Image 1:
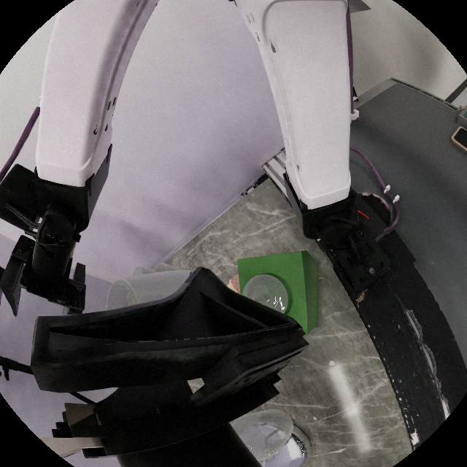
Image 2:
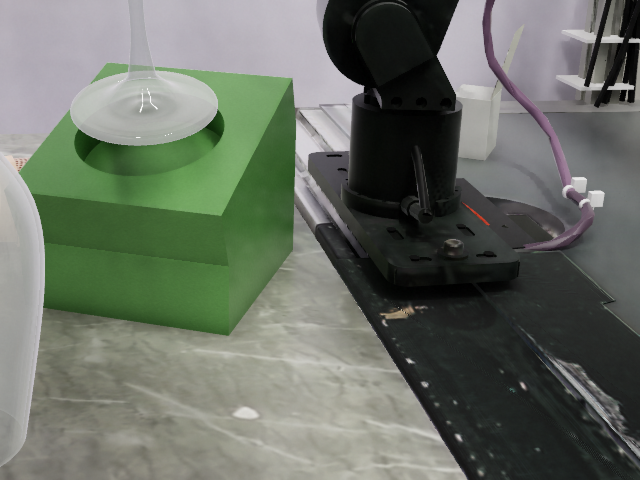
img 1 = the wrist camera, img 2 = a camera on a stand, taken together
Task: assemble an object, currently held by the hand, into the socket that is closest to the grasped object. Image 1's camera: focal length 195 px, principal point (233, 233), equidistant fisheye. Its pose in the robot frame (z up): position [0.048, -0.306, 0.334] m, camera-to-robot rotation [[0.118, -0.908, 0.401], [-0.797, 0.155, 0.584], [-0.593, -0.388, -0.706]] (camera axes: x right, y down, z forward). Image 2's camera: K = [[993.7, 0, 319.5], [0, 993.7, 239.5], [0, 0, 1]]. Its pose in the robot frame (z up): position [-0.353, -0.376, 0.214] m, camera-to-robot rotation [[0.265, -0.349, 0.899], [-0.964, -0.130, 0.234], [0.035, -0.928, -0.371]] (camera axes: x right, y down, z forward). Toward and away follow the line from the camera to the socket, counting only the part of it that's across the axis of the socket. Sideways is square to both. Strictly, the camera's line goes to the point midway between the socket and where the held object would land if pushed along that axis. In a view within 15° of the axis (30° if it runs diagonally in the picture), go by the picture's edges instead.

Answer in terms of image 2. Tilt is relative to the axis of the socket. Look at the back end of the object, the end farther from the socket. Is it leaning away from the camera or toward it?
Away
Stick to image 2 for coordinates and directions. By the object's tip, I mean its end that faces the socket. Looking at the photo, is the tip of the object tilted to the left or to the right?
To the left.
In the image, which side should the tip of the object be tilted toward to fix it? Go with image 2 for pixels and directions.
Right
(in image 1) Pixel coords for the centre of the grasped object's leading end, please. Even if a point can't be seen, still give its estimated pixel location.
(264, 299)
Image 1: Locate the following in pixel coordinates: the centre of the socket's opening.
(268, 297)
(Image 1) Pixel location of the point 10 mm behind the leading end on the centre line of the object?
(261, 300)
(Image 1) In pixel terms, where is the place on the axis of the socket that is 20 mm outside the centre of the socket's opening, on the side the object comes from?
(261, 300)
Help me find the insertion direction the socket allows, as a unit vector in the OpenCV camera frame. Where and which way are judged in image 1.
[0.60, 0.08, 0.80]
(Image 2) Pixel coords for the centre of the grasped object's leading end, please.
(145, 110)
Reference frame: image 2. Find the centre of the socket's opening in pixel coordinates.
(149, 131)
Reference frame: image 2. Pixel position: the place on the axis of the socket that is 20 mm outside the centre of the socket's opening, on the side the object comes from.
(142, 96)
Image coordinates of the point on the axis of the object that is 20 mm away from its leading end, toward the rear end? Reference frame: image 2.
(141, 72)
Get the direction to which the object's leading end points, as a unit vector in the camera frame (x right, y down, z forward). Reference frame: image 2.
[-0.02, 0.81, 0.58]
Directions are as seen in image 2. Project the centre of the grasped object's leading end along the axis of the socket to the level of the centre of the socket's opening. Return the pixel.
(149, 131)
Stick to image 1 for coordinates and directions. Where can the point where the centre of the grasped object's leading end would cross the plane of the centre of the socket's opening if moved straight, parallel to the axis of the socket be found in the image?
(268, 297)
